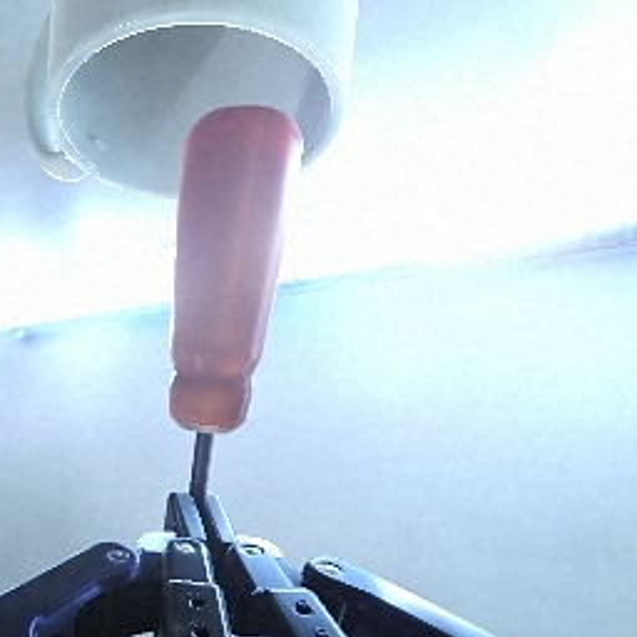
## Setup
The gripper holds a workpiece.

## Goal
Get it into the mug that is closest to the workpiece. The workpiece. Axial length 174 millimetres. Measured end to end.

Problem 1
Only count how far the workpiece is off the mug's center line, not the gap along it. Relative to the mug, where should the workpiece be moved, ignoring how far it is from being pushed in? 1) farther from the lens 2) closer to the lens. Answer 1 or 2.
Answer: 1

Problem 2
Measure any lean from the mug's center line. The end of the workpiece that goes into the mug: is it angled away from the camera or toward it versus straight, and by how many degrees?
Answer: Toward the camera, 9.1°

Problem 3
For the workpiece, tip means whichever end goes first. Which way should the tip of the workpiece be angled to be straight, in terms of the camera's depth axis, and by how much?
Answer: Away from the camera, 9.1°

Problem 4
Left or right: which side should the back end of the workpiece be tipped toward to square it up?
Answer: Right

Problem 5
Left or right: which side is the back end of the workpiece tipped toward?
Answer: Left

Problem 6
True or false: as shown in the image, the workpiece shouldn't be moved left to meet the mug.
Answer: False
